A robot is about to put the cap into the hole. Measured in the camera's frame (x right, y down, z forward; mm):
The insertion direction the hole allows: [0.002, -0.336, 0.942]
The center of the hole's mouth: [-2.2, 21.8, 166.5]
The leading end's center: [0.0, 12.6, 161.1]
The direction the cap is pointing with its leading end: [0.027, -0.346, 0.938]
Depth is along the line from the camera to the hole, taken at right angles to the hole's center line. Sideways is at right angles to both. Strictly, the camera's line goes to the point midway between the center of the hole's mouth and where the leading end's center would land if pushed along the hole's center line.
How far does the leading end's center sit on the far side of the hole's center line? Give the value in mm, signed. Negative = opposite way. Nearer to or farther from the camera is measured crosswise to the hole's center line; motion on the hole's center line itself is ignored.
-10.5
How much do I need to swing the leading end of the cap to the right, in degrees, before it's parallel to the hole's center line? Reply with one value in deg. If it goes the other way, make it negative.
-1
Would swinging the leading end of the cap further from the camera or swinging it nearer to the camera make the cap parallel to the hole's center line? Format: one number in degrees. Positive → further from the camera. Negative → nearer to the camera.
+1
